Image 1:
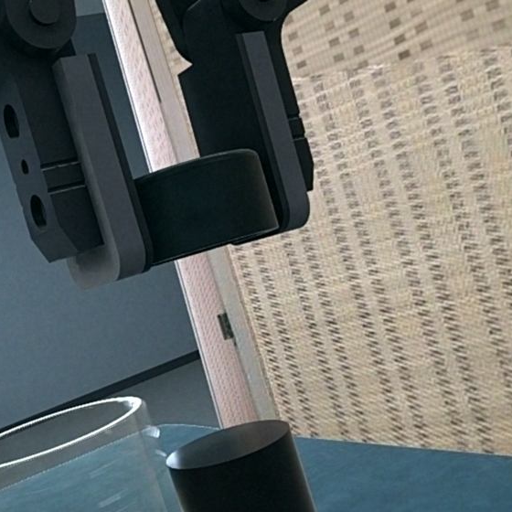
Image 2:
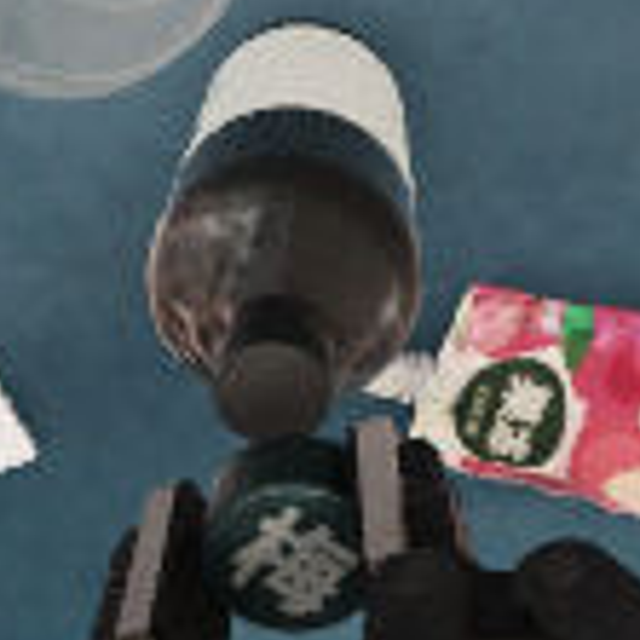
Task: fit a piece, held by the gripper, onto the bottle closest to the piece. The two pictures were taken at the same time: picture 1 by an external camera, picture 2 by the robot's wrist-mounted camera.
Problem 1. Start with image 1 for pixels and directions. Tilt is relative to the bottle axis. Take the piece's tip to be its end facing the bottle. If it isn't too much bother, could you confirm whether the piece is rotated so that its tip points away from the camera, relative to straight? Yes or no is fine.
No
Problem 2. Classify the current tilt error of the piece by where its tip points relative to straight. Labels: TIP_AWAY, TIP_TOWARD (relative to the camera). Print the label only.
TIP_TOWARD
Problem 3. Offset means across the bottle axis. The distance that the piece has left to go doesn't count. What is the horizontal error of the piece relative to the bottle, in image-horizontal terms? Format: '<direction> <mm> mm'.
right 6.3 mm
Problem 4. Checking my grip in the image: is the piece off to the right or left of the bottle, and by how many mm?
Right, 6.3 mm
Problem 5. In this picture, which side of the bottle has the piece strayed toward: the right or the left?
It has strayed toward the right.
